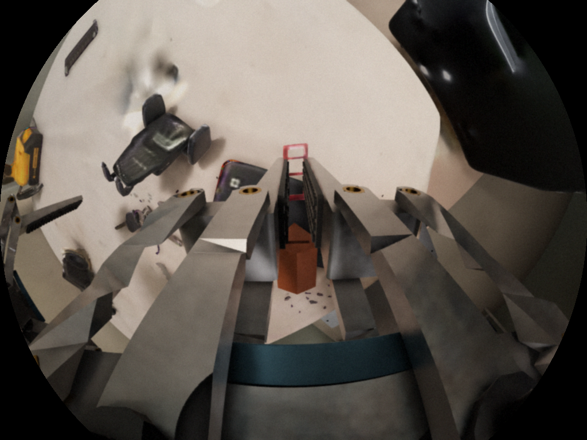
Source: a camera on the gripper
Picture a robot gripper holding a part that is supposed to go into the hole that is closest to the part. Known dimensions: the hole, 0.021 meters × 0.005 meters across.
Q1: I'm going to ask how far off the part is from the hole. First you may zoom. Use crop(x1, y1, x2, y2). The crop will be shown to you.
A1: crop(210, 120, 360, 270)
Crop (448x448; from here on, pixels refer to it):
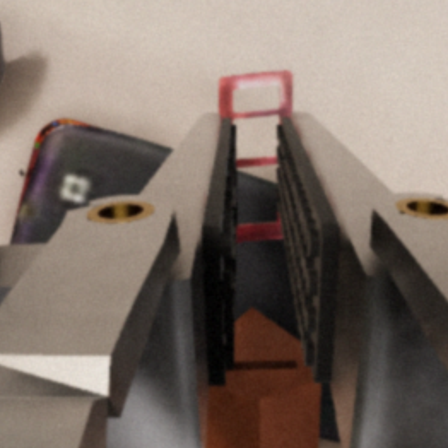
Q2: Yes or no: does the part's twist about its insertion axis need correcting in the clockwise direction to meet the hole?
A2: Yes
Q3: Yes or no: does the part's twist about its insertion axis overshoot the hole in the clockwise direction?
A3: No
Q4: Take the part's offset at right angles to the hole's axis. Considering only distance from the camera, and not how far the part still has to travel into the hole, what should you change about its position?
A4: Move it farther from the camera
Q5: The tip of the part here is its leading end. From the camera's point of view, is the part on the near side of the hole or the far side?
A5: The near side.
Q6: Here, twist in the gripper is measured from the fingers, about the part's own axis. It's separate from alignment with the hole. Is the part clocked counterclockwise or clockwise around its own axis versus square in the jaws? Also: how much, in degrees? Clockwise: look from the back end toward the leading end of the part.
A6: Counterclockwise, 7 degrees
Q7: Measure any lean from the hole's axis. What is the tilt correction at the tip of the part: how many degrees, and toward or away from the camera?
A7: 8° toward the camera
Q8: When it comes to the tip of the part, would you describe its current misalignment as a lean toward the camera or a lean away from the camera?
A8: Away
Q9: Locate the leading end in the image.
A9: [255, 241]
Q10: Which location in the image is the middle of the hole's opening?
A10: [256, 365]
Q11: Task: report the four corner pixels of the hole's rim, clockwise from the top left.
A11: [216, 362], [296, 360], [297, 368], [216, 370]
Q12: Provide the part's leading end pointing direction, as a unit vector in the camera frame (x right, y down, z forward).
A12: [0.03, 0.88, 0.46]
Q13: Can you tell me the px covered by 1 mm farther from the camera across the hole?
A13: 1.7
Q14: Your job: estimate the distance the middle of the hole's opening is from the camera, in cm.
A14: 15.7 cm
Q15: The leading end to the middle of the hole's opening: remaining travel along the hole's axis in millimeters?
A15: 34 mm
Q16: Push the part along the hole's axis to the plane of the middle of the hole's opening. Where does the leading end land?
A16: [257, 371]
